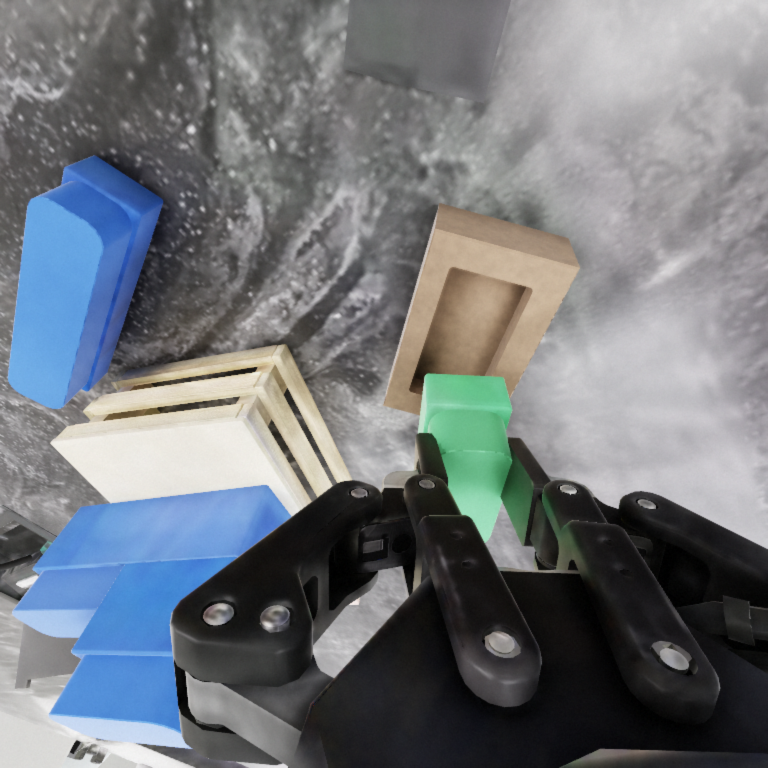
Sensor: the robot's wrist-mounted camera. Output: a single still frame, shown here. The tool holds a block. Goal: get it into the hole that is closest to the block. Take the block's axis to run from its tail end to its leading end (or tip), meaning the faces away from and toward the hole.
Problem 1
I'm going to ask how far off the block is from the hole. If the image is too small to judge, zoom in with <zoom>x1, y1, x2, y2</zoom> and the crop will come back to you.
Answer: <zoom>320, 200, 680, 560</zoom>
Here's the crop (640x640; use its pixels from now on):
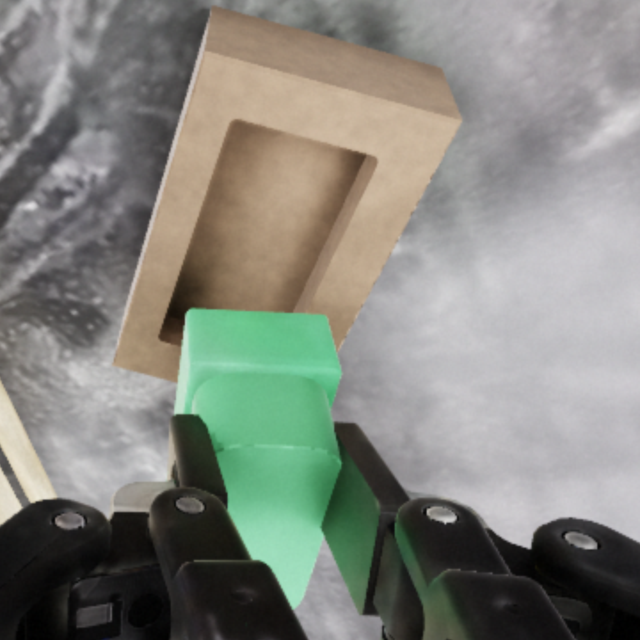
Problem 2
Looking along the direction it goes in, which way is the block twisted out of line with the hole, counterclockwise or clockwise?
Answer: It's twisted 10.0° counterclockwise out of line.
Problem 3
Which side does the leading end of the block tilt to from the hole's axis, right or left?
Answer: Left
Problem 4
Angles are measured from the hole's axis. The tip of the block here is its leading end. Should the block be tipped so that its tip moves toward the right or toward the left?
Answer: Its tip should move toward the right.
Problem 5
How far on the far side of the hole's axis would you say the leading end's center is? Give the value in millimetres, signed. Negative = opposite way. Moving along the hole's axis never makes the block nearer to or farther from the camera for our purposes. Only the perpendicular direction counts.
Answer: 34.5
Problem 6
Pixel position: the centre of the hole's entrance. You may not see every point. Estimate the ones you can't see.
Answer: [256, 258]
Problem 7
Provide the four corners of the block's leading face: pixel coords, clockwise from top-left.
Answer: [186, 307], [328, 314], [280, 493], [165, 488]
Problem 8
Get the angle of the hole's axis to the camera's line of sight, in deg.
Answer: 34.4
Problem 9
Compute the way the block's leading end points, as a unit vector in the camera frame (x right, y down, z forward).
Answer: [0.03, -0.65, 0.76]
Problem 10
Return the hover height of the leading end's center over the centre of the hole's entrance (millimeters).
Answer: 15.5
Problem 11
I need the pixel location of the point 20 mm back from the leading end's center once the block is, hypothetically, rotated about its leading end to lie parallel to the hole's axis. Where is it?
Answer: [235, 471]
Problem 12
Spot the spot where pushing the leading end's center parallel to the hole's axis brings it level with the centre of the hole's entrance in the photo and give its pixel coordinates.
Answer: [240, 368]
